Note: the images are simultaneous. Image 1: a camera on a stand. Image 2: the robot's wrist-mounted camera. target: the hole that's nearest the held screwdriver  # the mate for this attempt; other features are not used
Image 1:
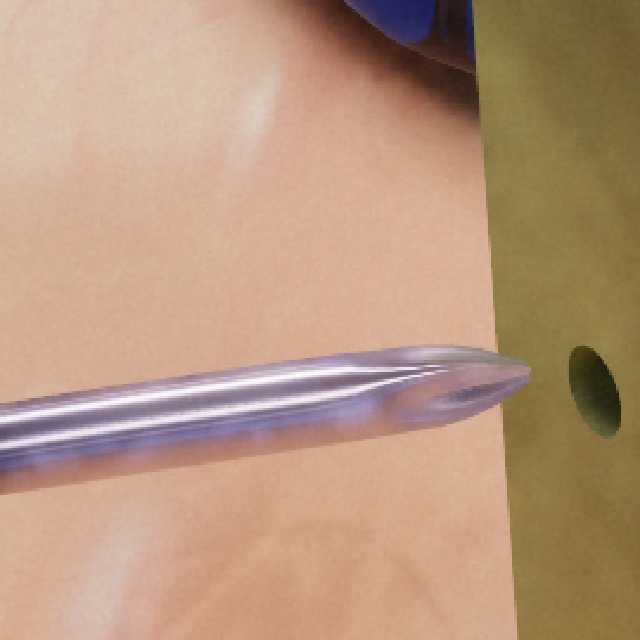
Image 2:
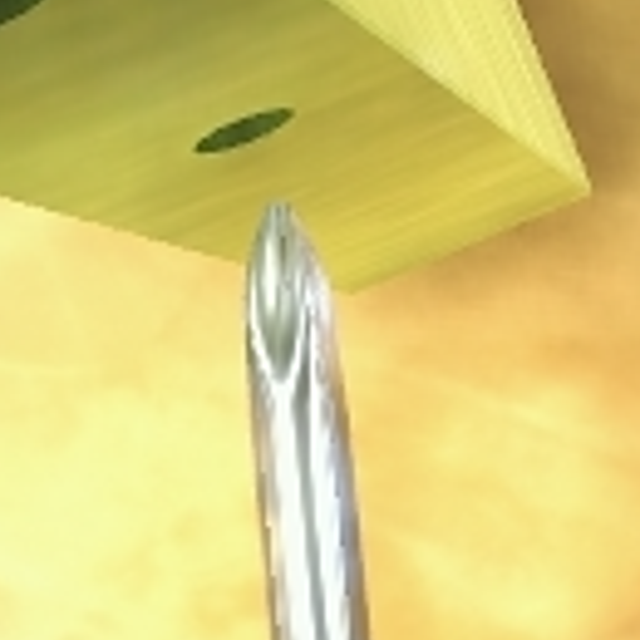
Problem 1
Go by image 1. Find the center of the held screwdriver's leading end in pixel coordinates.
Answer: [527, 371]
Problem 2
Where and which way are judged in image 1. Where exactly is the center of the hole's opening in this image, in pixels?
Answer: [594, 392]
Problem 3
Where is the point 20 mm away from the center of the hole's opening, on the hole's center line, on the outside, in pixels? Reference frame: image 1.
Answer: [349, 480]
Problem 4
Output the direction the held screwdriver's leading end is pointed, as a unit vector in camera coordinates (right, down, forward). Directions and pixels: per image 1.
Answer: [0.94, -0.11, 0.32]
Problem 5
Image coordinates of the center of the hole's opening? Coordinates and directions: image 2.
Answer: [244, 131]
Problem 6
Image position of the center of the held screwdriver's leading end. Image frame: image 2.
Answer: [278, 204]
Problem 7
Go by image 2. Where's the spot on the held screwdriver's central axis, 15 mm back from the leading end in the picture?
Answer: [302, 444]
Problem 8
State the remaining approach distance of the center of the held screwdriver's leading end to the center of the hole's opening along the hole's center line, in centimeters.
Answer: 0.61 cm
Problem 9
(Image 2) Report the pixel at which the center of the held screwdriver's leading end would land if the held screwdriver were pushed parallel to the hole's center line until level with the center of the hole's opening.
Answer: [244, 113]
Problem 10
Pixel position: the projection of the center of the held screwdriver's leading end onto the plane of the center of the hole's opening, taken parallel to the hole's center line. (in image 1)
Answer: [601, 345]
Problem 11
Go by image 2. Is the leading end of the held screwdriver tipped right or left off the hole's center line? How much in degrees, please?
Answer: right, 15.2°
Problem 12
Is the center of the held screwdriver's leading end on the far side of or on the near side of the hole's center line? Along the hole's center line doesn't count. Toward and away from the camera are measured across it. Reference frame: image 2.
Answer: near side
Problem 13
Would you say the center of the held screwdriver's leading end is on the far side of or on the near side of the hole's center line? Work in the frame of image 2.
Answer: near side
